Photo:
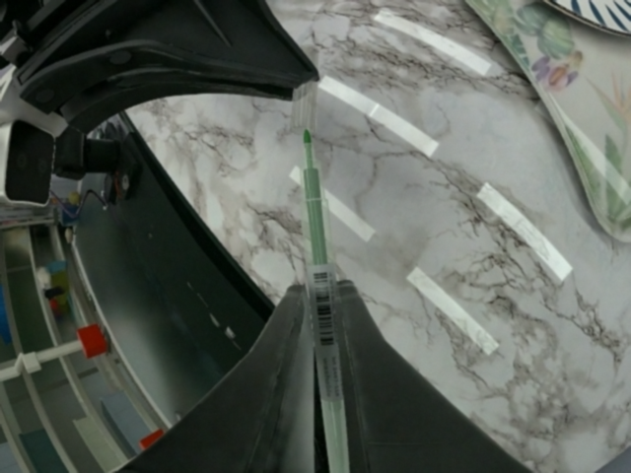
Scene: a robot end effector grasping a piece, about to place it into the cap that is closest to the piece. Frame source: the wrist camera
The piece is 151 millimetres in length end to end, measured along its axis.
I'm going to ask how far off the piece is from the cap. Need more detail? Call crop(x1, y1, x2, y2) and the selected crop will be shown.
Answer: crop(240, 90, 350, 200)
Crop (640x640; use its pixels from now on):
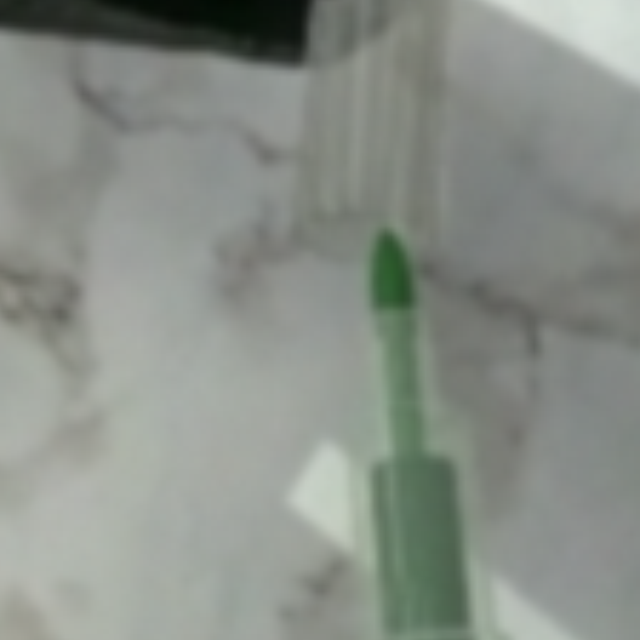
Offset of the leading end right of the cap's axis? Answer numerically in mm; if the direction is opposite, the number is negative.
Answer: 1.4
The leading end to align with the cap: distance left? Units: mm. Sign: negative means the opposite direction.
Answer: 1.4
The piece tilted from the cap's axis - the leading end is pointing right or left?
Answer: left
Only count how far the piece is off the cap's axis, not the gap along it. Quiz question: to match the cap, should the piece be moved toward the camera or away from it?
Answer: Away from it
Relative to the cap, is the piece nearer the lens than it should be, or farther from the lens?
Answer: Nearer
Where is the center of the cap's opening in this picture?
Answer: (363, 239)
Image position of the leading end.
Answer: (386, 227)
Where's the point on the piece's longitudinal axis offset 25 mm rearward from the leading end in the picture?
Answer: (426, 613)
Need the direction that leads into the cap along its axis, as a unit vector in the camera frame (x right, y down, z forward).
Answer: [0.05, -1.00, -0.03]
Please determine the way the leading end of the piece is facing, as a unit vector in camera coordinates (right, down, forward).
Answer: [-0.10, -0.99, 0.05]
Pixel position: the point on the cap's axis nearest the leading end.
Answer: (361, 271)
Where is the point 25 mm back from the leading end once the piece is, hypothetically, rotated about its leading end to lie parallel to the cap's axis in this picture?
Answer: (362, 620)
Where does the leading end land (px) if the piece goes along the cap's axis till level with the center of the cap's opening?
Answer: (388, 193)
